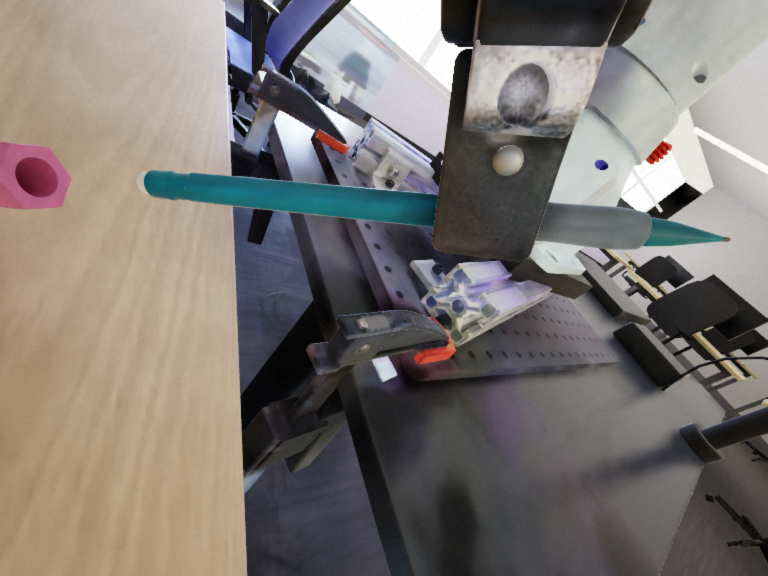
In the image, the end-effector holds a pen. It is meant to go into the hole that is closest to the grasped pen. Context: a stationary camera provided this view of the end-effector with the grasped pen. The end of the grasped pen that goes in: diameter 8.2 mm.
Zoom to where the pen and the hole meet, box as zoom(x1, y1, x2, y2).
zoom(0, 40, 320, 360)
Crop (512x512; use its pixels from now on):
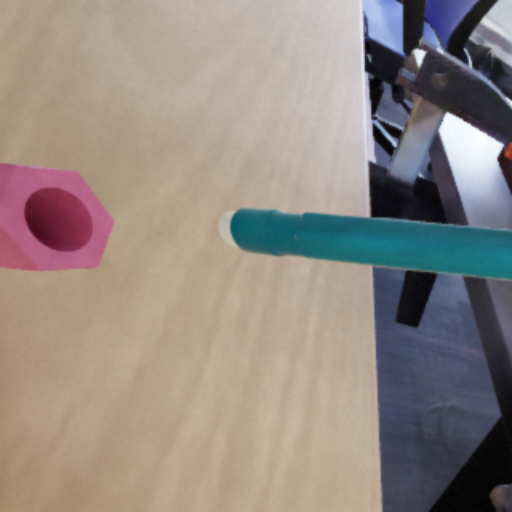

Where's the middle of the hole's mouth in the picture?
(60, 220)

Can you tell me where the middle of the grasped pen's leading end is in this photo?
(232, 228)

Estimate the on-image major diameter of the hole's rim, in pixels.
74

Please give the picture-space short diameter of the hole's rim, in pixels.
58

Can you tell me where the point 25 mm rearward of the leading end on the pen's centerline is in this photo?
(350, 240)

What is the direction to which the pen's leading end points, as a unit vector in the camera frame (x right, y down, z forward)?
[-0.98, -0.14, 0.17]

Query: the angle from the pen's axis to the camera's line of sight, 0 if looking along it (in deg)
43

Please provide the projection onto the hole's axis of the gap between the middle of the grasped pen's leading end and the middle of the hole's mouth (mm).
34.1

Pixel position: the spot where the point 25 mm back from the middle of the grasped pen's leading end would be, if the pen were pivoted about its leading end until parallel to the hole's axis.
(362, 241)

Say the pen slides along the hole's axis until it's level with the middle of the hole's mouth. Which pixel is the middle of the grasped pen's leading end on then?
(57, 211)

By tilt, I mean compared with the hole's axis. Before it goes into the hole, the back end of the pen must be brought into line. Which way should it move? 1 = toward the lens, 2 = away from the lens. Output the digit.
2

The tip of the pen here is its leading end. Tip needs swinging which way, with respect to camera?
Toward the camera.

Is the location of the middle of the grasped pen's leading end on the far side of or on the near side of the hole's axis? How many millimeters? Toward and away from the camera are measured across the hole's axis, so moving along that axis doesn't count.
0.3 mm to the near side
